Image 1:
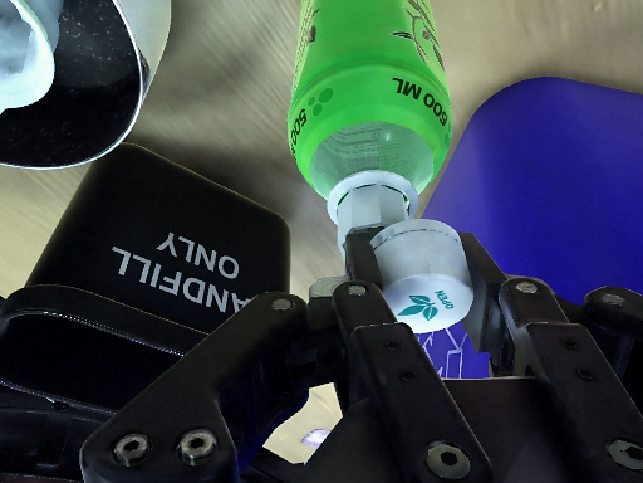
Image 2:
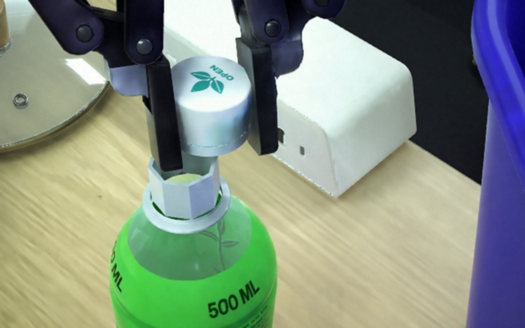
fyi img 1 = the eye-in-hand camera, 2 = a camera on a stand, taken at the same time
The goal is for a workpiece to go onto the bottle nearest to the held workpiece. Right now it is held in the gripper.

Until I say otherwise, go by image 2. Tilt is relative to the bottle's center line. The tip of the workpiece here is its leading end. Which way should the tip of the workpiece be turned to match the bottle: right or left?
Right
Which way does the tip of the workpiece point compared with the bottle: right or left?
Left
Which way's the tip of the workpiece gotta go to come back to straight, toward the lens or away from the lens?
Away
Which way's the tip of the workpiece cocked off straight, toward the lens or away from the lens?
Toward
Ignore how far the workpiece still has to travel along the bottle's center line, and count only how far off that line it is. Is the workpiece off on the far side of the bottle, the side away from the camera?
Yes
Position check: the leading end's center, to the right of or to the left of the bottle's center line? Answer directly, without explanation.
Right
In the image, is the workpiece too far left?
No
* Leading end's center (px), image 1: [412, 251]
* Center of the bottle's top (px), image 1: [374, 247]
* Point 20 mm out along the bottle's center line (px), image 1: [377, 298]
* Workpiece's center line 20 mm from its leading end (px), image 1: [422, 304]
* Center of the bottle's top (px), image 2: [183, 161]
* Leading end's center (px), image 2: [208, 127]
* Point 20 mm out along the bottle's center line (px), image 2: [178, 119]
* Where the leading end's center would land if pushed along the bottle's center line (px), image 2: [209, 141]
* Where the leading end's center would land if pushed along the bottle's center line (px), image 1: [410, 234]
